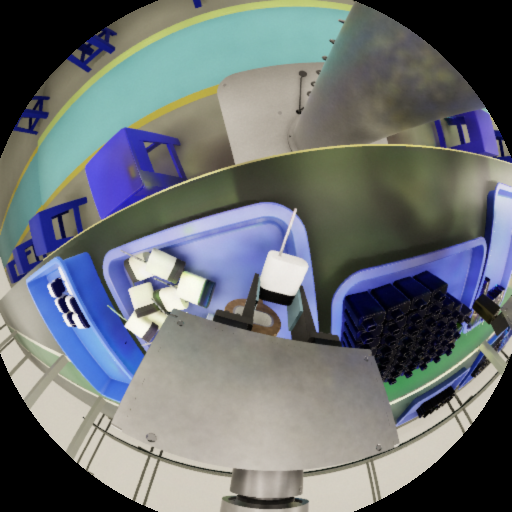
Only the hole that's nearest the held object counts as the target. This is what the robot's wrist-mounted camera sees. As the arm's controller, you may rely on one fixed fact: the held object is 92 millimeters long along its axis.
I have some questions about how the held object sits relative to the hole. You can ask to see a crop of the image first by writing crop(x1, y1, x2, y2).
crop(190, 190, 350, 350)
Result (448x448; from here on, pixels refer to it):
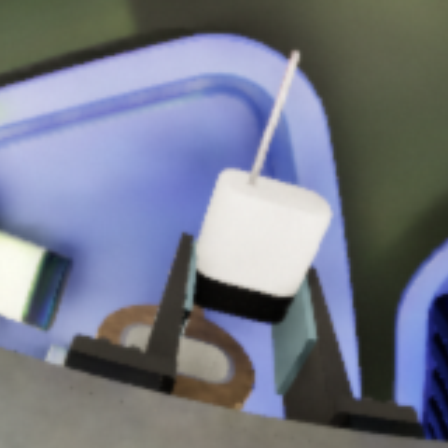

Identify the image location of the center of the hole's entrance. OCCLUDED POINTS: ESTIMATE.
x=178, y=352

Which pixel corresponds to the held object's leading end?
x=234, y=300

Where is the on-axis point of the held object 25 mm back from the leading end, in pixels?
x=256, y=245

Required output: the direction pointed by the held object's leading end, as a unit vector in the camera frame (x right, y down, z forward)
[-0.26, 0.87, 0.42]

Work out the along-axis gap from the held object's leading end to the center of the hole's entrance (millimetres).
26

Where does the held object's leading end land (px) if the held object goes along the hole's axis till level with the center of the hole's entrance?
x=211, y=352

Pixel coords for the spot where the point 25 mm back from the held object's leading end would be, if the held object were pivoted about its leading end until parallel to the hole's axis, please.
x=259, y=242

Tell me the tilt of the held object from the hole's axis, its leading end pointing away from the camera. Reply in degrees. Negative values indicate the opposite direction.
6

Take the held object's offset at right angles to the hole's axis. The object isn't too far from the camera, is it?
Yes, it is.

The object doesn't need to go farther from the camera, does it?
No, it doesn't.
